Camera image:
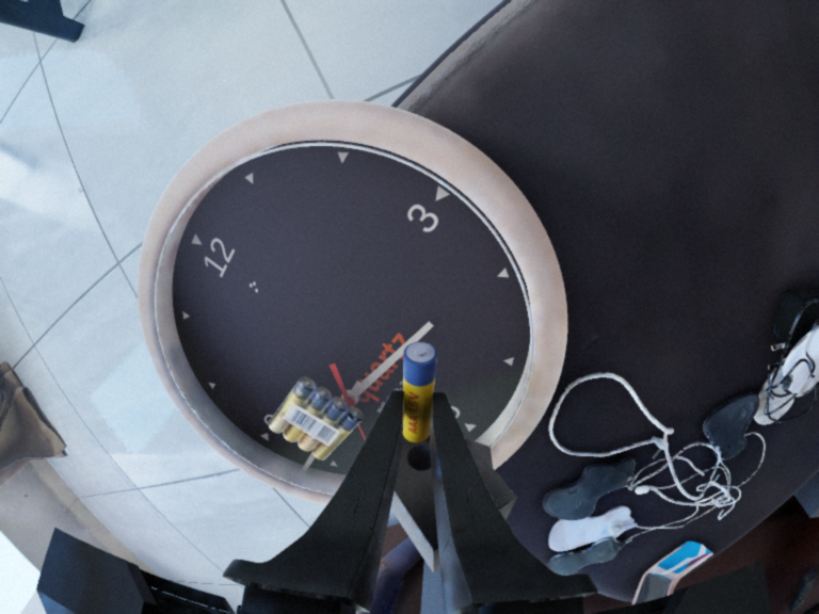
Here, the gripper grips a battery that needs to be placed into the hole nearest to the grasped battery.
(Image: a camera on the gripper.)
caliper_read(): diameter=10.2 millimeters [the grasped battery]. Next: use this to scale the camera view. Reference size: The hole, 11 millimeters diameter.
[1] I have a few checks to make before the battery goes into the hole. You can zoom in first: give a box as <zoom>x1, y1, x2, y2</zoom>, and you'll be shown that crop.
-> <zoom>360, 340, 490, 470</zoom>
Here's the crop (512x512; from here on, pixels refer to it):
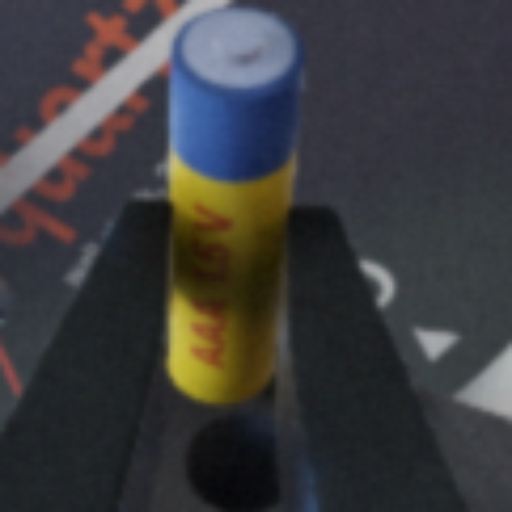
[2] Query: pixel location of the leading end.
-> [221, 363]
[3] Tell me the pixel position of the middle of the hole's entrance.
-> [243, 462]
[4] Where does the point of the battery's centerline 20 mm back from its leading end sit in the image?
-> [228, 235]
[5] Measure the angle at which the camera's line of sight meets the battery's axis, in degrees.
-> 34°
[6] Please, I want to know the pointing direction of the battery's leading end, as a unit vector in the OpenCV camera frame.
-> [-0.02, 0.79, 0.61]
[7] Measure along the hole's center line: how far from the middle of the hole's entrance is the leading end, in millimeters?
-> 2.7 mm
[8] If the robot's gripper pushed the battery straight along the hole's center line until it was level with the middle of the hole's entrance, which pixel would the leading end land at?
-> [222, 377]
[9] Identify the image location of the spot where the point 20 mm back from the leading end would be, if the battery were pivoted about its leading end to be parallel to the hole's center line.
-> [211, 248]
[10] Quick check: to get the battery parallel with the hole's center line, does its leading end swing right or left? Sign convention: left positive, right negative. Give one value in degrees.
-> -4
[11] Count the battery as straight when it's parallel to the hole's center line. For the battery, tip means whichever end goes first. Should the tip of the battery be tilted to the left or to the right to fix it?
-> The tip should be tilted to the right.
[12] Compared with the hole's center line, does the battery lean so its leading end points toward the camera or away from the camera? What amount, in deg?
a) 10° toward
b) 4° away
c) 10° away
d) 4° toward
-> d
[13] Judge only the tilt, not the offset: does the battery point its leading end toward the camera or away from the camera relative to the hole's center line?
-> Toward
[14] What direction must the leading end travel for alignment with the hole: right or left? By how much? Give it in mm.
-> Right, 1.4 mm
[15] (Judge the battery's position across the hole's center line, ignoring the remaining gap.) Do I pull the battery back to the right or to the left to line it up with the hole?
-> right
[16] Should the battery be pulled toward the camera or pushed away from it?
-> pulled
